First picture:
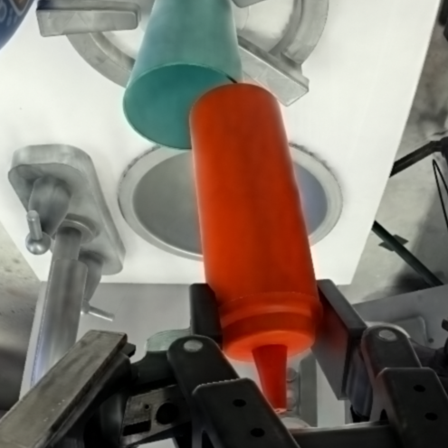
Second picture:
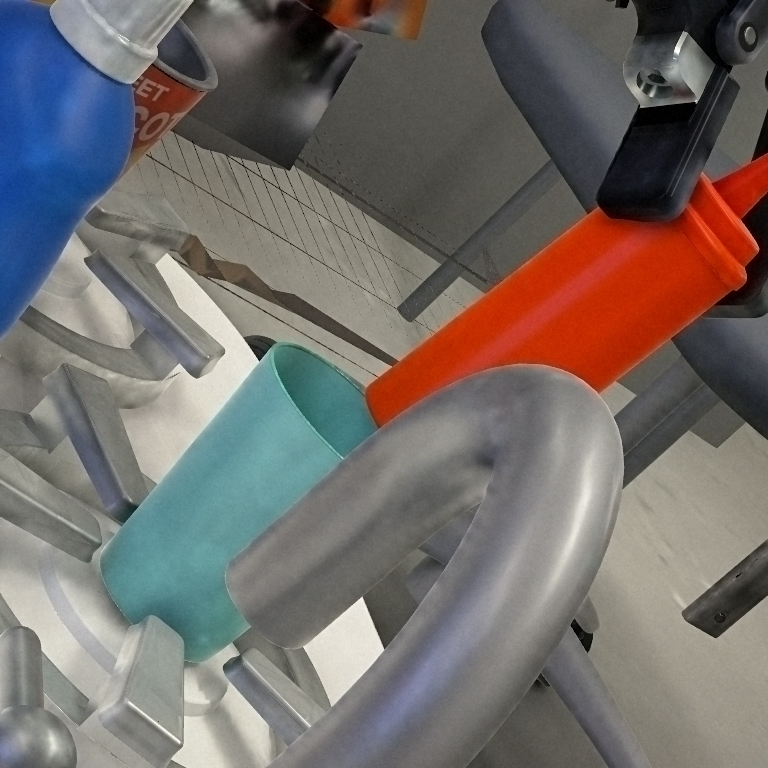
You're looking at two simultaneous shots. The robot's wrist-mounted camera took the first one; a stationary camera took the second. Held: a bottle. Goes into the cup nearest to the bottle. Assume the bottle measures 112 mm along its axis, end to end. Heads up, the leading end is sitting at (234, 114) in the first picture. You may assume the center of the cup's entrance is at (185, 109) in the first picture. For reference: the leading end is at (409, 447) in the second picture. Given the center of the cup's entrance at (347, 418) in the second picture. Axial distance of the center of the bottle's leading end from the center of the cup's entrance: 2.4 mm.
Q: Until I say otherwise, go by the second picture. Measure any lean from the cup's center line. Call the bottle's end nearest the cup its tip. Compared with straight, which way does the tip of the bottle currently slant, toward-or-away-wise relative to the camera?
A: Toward the camera
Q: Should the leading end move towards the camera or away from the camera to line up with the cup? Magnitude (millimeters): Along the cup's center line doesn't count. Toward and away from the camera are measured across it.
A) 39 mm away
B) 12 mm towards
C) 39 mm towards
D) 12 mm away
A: B
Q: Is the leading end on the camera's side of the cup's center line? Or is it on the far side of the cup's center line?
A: Far side
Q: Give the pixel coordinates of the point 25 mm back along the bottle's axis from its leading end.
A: (492, 383)
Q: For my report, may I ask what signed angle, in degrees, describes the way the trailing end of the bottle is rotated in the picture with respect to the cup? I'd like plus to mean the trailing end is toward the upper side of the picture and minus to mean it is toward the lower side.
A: -6°
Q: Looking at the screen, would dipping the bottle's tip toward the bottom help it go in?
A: Yes
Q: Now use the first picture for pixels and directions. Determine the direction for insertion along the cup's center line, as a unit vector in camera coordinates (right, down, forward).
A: [0.07, -0.87, 0.50]
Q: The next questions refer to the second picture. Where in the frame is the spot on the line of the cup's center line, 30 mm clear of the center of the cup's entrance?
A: (437, 331)
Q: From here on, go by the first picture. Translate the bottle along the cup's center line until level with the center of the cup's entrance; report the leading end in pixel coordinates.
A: (234, 110)
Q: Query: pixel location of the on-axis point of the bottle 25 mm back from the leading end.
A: (243, 165)
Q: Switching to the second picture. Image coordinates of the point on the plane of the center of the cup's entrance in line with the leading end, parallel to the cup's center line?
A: (402, 453)
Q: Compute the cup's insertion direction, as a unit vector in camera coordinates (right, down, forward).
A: [-0.69, 0.67, 0.28]
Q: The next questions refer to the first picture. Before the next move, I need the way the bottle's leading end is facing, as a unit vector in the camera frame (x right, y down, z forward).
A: [-0.05, -0.87, 0.49]
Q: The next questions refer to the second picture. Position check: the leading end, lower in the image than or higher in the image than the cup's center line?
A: Lower
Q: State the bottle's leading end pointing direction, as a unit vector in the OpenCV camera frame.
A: [-0.77, 0.60, 0.22]
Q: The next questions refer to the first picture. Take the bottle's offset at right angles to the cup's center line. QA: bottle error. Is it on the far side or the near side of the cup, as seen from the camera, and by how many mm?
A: Near side, 1 mm
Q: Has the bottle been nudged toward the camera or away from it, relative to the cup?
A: Toward it
